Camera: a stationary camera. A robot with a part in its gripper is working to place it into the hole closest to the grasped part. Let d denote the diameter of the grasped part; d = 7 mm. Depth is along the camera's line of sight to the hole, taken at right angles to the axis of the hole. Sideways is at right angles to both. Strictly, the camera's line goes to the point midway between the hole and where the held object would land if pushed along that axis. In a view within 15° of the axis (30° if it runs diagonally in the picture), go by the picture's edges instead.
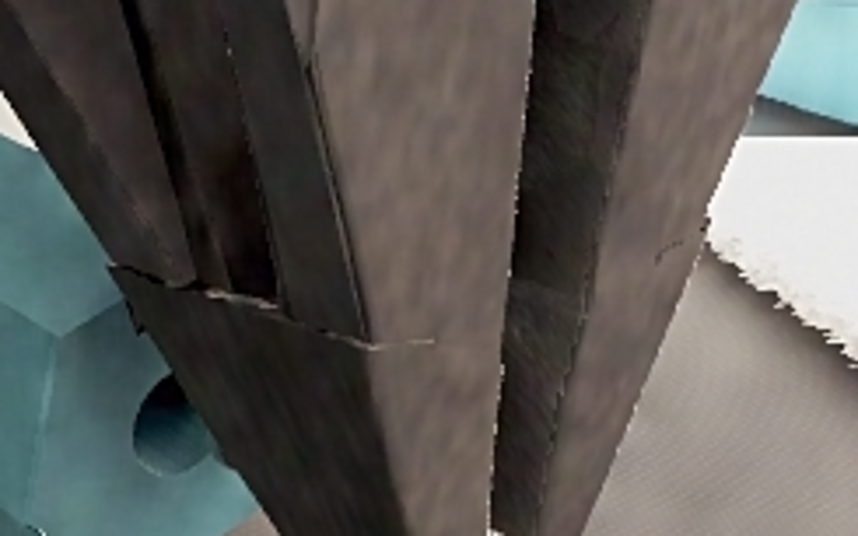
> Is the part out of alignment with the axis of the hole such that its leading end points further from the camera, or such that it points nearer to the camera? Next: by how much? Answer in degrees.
Further, 2°
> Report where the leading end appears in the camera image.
(231, 422)
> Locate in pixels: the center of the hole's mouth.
(181, 421)
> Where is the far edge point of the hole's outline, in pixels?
(216, 442)
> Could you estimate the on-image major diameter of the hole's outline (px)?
118 px
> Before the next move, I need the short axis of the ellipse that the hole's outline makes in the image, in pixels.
83 px
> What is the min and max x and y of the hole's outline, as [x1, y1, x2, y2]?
[132, 365, 228, 476]
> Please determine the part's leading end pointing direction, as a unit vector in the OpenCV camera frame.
[-0.60, -0.33, 0.73]
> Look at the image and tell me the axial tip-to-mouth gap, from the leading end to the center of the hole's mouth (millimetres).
5.0 mm
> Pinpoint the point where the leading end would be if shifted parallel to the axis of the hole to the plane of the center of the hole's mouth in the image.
(194, 399)
